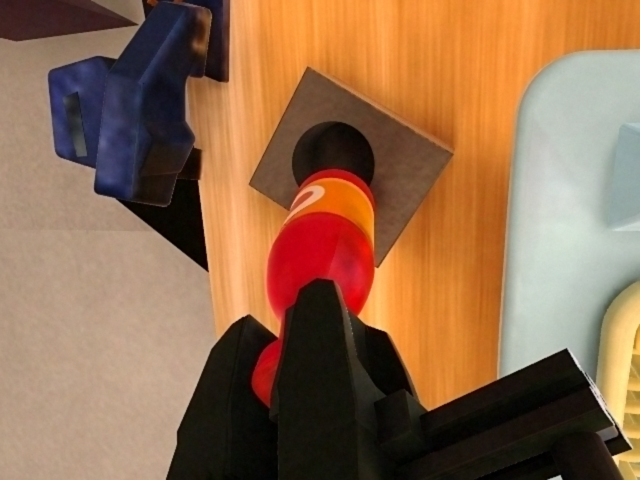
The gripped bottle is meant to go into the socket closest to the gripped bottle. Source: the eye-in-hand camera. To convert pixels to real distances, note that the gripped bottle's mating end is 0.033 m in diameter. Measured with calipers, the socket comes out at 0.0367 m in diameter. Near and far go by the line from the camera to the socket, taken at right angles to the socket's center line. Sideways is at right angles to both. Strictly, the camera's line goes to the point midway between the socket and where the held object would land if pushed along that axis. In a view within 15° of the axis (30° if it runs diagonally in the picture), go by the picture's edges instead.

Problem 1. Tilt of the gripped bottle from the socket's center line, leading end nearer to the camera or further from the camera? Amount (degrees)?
further, 3.8°
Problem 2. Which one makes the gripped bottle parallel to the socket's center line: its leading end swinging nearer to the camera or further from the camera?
nearer
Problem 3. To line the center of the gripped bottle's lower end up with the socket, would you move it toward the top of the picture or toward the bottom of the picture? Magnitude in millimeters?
up, 16.0 mm
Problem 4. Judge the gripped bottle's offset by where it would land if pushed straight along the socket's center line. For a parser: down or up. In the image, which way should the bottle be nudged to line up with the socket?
up
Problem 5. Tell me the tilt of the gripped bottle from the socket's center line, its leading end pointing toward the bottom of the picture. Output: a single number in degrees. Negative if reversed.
-14.0
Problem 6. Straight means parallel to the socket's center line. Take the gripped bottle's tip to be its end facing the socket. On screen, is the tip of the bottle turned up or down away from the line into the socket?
up
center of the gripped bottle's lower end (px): (334, 206)
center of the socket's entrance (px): (332, 165)
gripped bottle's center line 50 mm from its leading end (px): (322, 262)
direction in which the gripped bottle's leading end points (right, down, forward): [0.11, -0.42, 0.90]
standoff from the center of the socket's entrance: 10.9 mm
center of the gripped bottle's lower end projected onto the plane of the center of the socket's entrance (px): (340, 202)
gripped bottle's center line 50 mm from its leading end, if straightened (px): (294, 234)
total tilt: 14.5°
